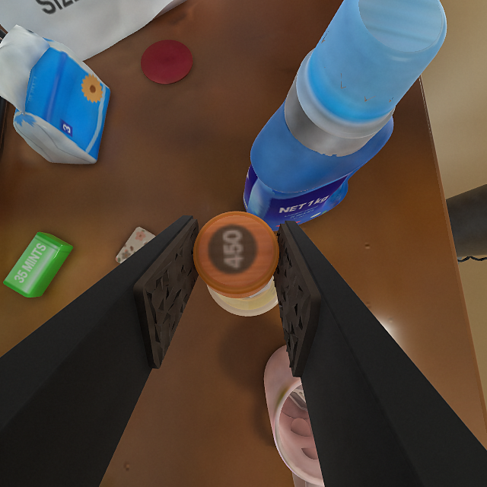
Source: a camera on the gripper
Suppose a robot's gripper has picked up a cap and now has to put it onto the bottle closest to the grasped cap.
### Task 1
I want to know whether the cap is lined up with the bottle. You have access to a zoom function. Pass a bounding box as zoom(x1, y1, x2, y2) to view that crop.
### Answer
zoom(160, 190, 290, 320)
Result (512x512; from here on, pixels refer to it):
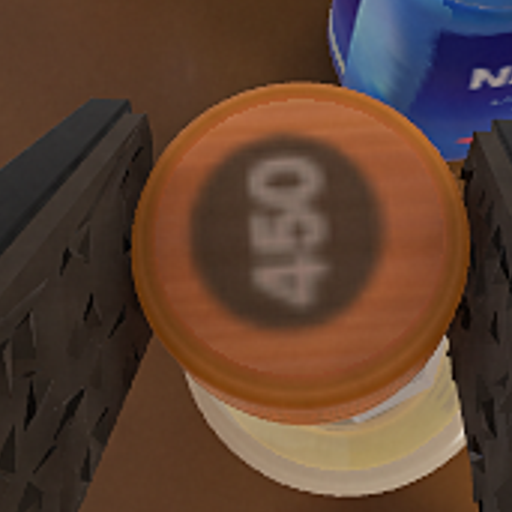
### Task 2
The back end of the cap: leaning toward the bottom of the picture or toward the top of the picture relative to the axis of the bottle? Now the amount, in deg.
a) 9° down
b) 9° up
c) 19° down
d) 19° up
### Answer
b
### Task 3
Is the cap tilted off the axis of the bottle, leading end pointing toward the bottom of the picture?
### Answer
yes
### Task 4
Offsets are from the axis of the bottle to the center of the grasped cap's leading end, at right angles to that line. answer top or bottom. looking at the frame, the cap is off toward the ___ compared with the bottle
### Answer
top
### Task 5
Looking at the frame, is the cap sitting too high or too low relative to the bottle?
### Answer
Too high
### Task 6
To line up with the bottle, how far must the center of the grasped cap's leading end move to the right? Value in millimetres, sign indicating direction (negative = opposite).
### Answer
5
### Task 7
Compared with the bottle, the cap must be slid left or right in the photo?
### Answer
Right
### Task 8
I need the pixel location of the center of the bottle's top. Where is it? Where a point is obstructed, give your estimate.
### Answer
x=352, y=316
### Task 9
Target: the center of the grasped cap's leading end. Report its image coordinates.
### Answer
x=305, y=277
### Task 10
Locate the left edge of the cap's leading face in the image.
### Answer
x=162, y=277
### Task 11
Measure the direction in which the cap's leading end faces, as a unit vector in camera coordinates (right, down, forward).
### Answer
[0.00, 0.31, 0.95]
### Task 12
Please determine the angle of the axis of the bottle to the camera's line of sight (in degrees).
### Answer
2°
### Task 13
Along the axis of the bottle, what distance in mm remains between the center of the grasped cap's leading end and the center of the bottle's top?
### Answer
Unclear when looking along the axis: roughly 8 to 19 mm. A look from the side would help.
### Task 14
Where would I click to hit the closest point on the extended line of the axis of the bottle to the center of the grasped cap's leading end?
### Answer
x=355, y=313
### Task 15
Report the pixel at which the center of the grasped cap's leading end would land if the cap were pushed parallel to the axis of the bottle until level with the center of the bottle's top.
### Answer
x=309, y=285
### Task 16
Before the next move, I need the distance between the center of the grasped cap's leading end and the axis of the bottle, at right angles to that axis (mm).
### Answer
7 mm
